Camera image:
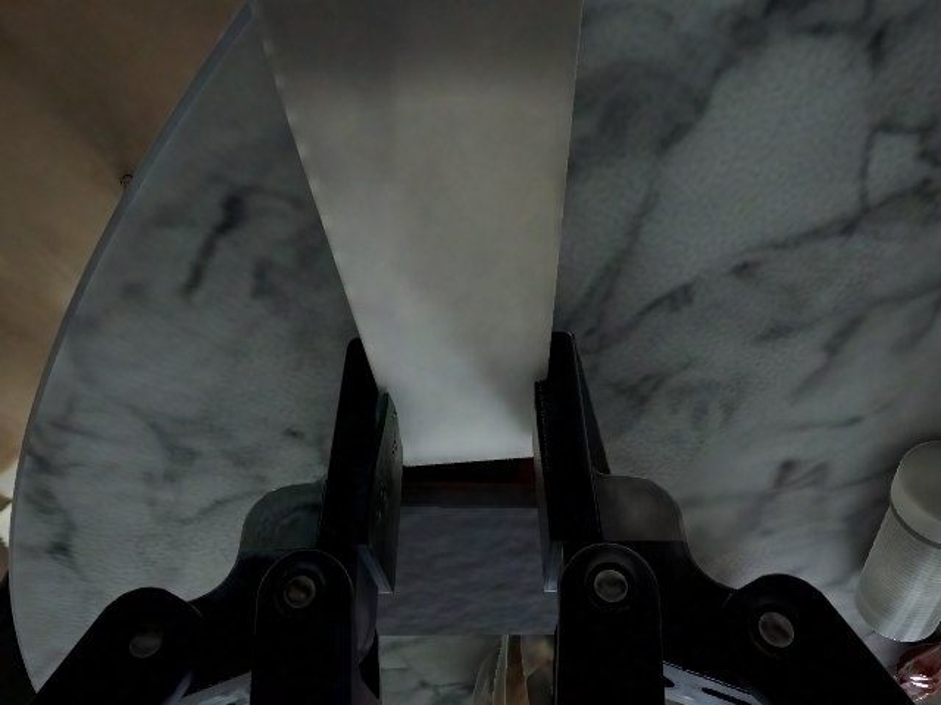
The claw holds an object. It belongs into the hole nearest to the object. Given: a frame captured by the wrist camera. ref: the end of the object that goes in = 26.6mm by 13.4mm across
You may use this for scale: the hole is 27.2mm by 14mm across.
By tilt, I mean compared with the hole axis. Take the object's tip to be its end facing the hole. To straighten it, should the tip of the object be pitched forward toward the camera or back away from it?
The tip should be pitched forward toward the camera.
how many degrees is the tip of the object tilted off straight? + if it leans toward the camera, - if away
-17.8°
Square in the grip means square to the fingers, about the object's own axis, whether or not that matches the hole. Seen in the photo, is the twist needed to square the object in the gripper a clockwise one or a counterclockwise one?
It's a clockwise twist.
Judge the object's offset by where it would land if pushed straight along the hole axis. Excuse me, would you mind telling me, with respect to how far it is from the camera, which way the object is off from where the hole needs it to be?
Too near the camera
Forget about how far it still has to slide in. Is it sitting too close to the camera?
Yes
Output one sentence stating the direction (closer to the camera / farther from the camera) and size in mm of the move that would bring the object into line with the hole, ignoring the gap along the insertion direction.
Move it 2.0 mm farther from the camera.
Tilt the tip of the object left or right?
Left
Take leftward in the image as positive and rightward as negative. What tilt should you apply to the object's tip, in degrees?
6.7°
